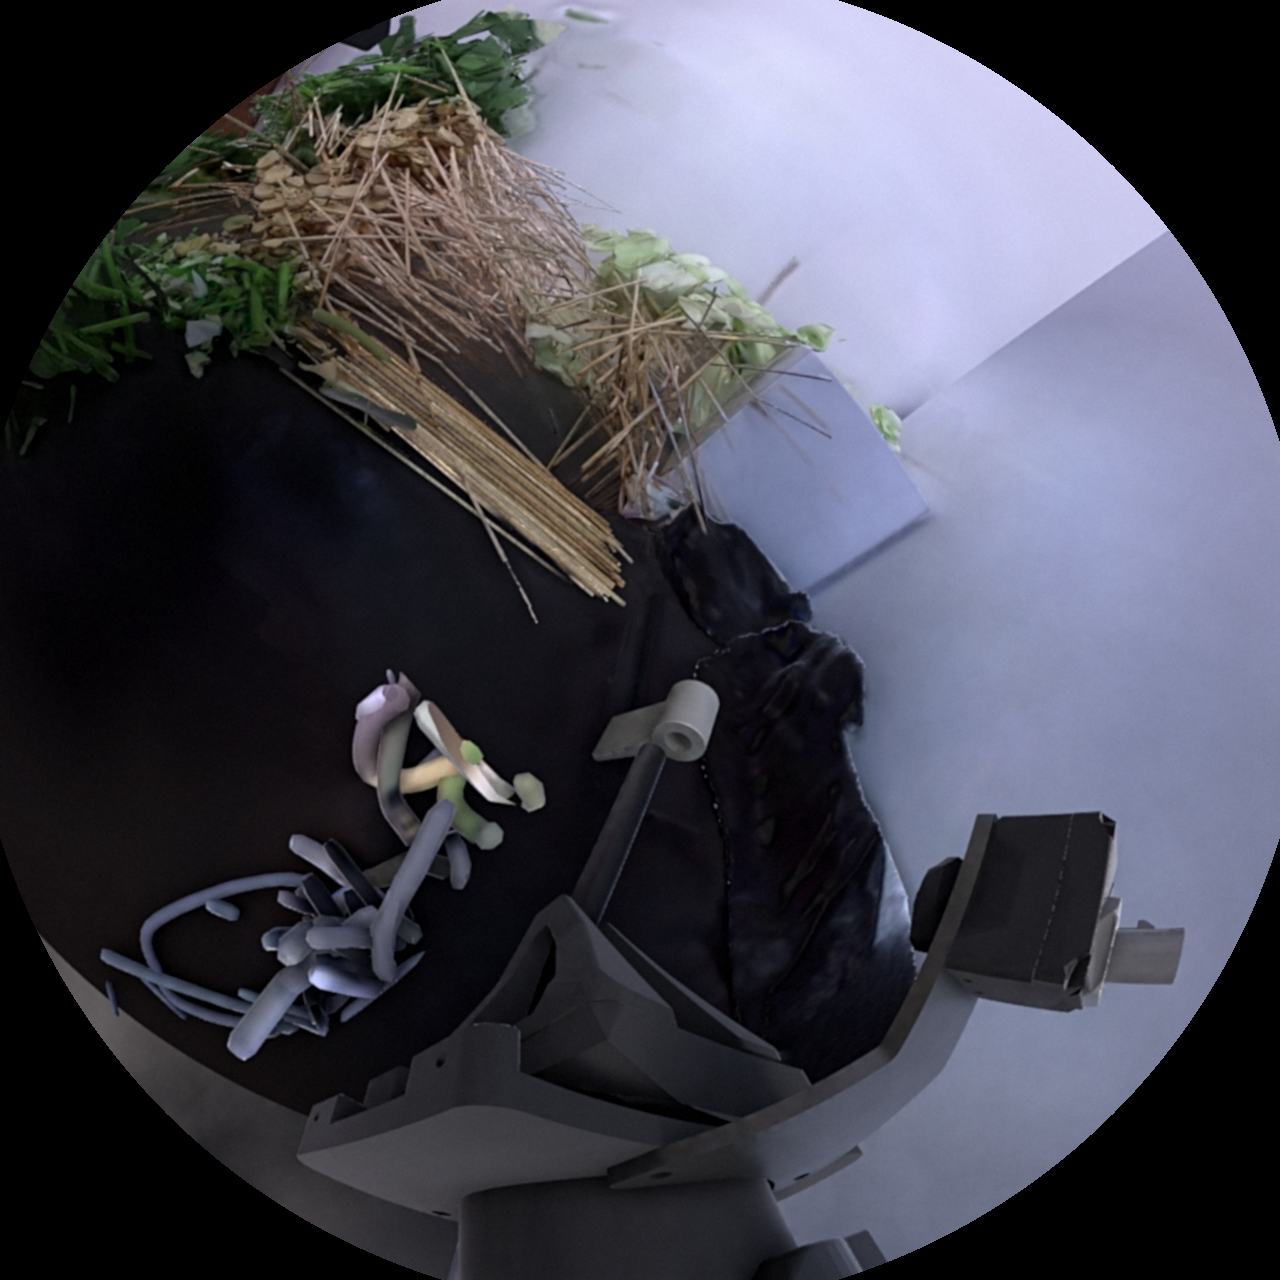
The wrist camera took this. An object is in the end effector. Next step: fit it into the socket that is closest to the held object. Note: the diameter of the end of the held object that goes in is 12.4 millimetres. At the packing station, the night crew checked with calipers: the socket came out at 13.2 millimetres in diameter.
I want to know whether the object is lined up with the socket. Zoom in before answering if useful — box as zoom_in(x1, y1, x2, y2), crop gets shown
zoom_in(550, 700, 700, 850)
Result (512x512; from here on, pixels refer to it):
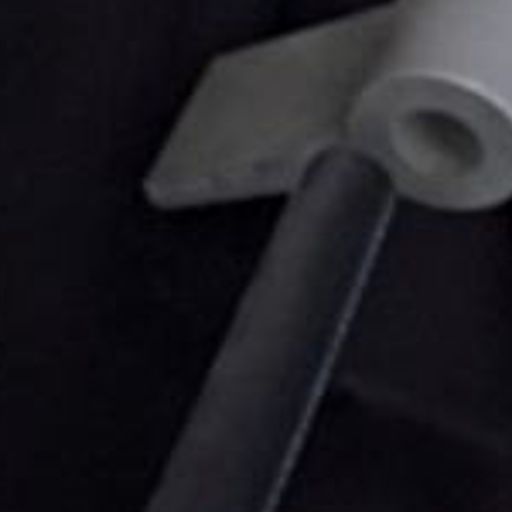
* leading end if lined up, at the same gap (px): [414, 205]
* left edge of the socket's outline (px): [392, 126]
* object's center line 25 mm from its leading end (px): [289, 326]
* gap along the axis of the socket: 0.0115 m
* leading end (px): [350, 180]
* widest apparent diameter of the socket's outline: 96 px
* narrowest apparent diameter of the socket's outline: 64 px
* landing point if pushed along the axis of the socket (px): [376, 120]
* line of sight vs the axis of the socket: 48 degrees
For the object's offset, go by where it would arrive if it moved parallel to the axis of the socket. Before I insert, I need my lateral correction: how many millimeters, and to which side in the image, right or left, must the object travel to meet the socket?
8.9 mm, right
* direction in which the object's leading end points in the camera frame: [0.31, -0.54, 0.78]
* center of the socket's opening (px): [437, 144]
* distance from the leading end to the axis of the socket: 0.0089 m
